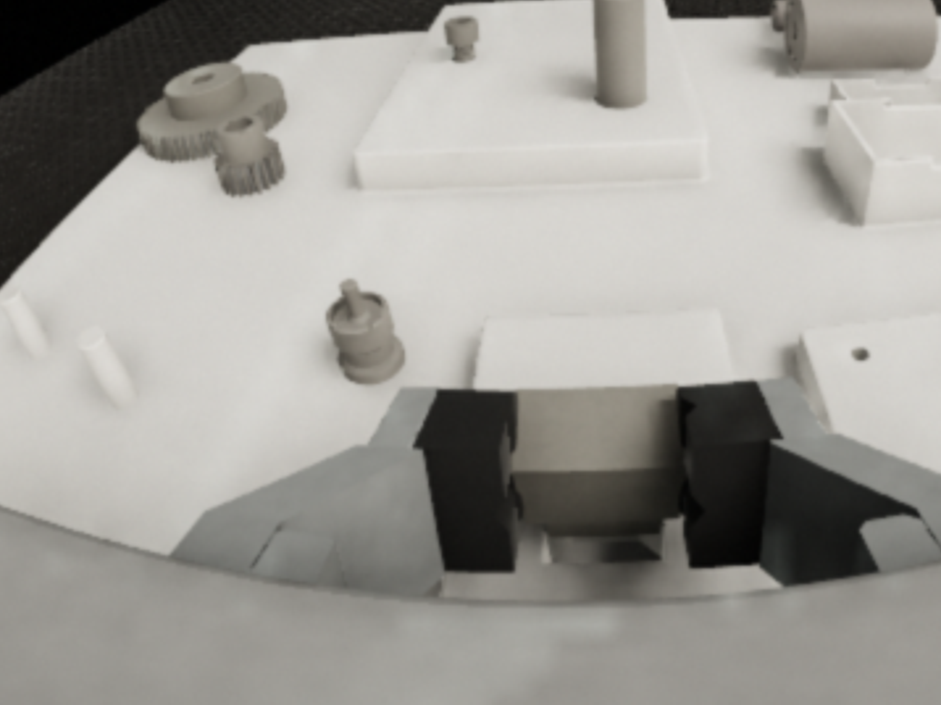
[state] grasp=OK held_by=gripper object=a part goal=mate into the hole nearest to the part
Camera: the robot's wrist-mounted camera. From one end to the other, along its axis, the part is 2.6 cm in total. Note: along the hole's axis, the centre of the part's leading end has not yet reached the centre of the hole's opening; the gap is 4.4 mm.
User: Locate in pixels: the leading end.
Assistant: (603, 513)

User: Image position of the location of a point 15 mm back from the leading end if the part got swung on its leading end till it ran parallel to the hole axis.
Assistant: (598, 456)

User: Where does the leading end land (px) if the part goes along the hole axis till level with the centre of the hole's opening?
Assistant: (604, 527)

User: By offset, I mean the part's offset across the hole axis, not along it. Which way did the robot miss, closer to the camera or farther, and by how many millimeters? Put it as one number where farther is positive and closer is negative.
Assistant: +1.5 mm

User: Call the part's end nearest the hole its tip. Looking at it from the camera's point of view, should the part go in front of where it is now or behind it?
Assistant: front

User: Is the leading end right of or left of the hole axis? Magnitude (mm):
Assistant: 0.2 mm right

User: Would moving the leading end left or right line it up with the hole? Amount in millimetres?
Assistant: 0.2 mm left

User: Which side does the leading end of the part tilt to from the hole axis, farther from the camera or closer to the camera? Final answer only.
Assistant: Farther
